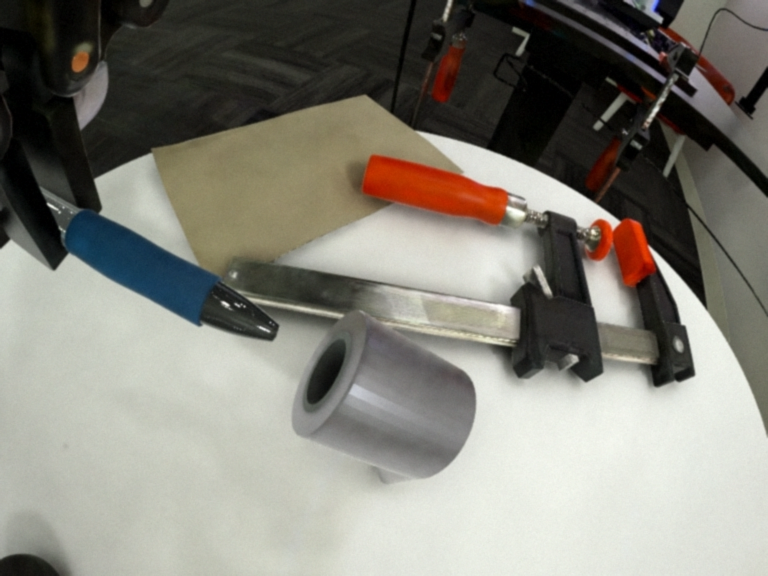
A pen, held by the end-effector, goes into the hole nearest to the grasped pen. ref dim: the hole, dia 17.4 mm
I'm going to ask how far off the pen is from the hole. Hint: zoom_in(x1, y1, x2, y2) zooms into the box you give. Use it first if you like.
zoom_in(100, 130, 460, 490)
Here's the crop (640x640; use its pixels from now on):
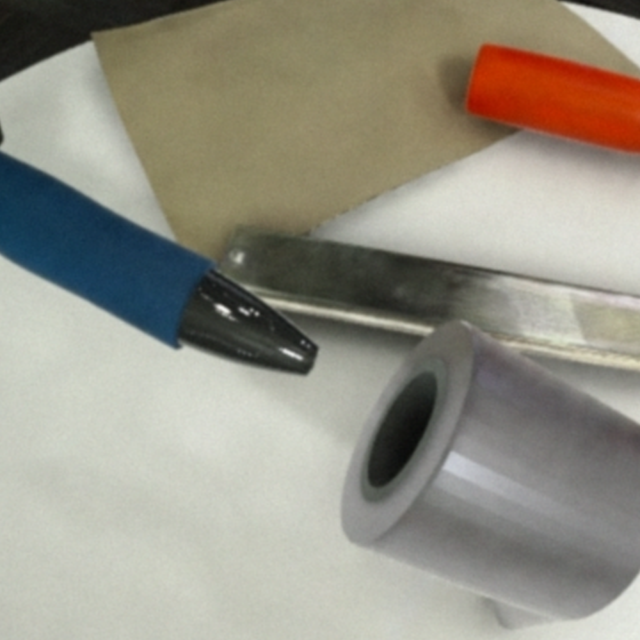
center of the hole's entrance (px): [400, 428]
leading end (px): [314, 362]
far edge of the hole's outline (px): [383, 419]
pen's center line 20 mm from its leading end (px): [165, 289]
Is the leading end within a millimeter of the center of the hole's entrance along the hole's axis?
no
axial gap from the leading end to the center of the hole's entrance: 16 mm
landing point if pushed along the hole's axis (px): [426, 422]
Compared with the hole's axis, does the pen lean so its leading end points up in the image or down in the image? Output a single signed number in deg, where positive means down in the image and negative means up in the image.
-4
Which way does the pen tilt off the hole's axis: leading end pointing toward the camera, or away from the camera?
toward
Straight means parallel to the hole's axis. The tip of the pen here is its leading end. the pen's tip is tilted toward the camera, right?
yes
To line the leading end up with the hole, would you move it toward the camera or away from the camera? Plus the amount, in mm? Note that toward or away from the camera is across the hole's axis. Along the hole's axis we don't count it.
away, 7 mm
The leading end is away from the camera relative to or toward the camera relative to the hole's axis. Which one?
toward
